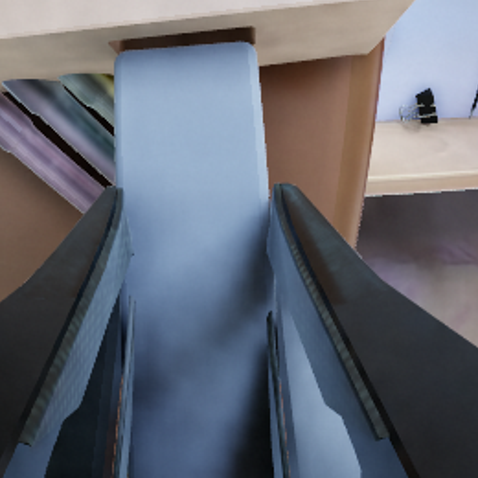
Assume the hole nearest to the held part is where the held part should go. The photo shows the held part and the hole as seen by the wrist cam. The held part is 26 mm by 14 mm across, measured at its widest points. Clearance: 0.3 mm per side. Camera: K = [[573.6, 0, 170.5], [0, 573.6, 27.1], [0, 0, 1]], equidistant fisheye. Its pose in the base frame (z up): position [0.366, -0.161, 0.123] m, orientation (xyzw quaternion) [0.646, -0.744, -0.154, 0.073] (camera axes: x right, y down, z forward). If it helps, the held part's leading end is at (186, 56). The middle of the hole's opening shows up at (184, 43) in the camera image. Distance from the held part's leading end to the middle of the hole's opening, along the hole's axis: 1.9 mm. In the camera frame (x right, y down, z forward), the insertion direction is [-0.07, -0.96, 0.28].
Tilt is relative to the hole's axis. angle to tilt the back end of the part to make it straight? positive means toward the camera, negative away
-6°
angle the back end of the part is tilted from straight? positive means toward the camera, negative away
+6°
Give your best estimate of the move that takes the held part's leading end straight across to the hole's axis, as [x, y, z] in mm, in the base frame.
[1.3, -0.1, 1.9]
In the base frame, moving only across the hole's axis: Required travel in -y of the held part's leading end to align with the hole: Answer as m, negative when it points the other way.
+0.0001
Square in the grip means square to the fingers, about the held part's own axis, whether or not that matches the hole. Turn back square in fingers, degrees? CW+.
+5°
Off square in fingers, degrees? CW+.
-5°
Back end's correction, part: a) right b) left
a
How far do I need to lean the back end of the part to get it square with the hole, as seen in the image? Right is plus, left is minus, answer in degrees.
2°
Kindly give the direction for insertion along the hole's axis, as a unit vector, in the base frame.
[0.82, 0.00, -0.57]
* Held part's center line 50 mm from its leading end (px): (200, 326)
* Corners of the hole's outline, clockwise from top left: (105, 41), (256, 25), (254, 45), (122, 59)
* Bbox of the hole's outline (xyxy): [105, 25, 256, 59]
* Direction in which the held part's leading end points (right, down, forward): [-0.04, -0.92, 0.38]
